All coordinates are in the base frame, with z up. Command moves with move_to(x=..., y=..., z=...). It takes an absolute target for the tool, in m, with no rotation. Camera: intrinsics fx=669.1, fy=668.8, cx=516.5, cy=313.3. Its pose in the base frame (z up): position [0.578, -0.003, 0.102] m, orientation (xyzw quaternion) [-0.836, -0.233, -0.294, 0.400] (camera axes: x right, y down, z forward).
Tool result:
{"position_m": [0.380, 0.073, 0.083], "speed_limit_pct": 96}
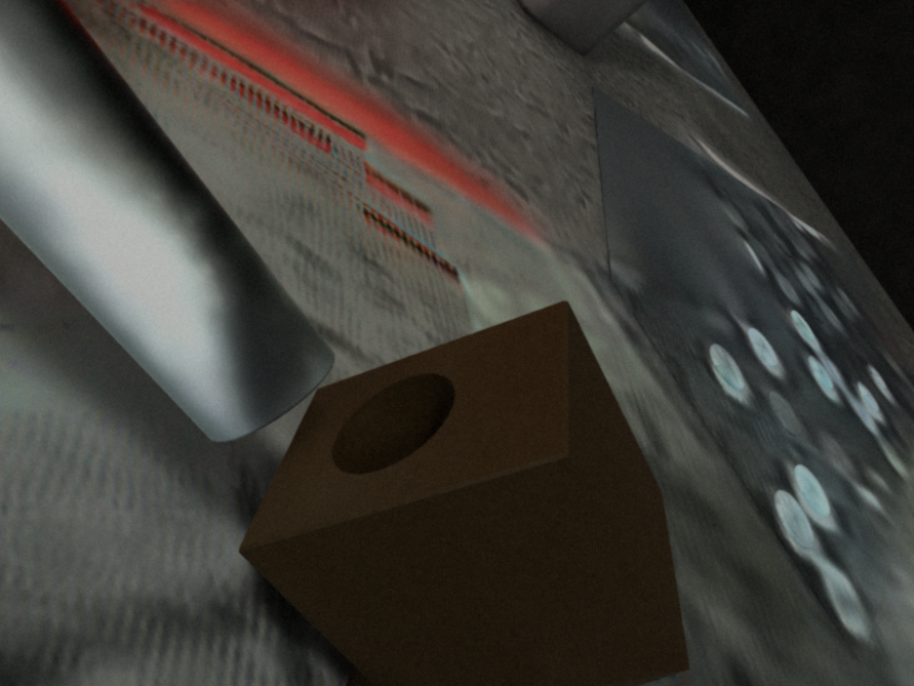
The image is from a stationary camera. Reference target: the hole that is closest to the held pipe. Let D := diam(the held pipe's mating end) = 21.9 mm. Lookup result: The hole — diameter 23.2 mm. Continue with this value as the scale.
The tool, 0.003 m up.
move_to(x=0.380, y=0.073, z=0.086)
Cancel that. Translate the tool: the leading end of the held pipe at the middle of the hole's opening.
move_to(x=0.398, y=0.080, z=0.087)
